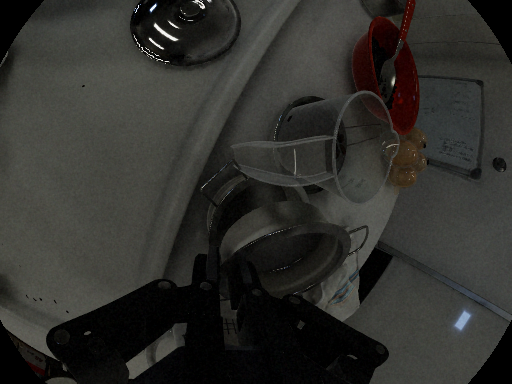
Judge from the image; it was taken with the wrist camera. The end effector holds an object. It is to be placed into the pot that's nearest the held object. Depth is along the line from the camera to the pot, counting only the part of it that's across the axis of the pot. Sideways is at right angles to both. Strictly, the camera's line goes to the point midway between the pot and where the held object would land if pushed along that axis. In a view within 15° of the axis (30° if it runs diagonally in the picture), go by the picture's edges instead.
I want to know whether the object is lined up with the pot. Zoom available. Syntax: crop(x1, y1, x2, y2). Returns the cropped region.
crop(170, 90, 360, 280)
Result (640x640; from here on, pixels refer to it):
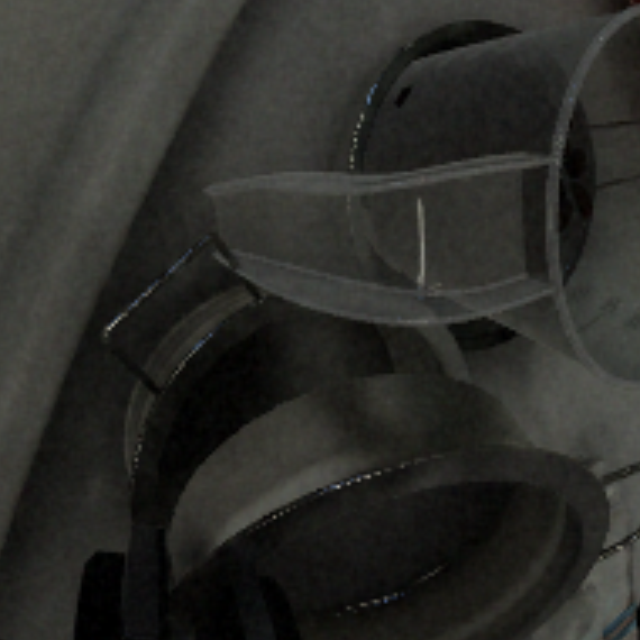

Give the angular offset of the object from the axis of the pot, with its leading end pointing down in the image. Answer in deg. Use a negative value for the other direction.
-21

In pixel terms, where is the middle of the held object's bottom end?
(354, 513)

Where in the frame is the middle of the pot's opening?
(324, 473)

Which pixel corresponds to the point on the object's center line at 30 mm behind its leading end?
(396, 622)

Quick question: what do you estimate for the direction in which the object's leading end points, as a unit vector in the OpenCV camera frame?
[-0.22, -0.58, 0.78]

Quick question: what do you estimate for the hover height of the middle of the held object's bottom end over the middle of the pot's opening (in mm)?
17.4 mm

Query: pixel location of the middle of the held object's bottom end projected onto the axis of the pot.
(361, 505)

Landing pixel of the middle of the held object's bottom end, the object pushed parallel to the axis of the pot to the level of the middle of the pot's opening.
(318, 480)
